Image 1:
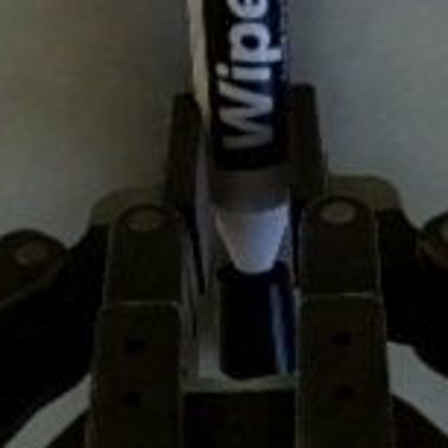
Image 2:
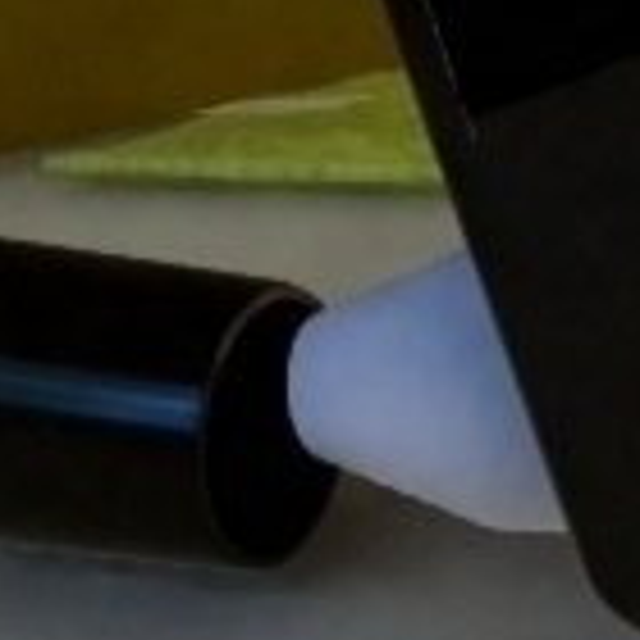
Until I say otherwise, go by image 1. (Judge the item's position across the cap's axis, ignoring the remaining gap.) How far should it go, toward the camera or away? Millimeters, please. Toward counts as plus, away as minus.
-3.2 mm
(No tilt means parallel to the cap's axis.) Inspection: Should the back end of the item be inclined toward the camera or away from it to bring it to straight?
The back end should be inclined 7° away from the camera.
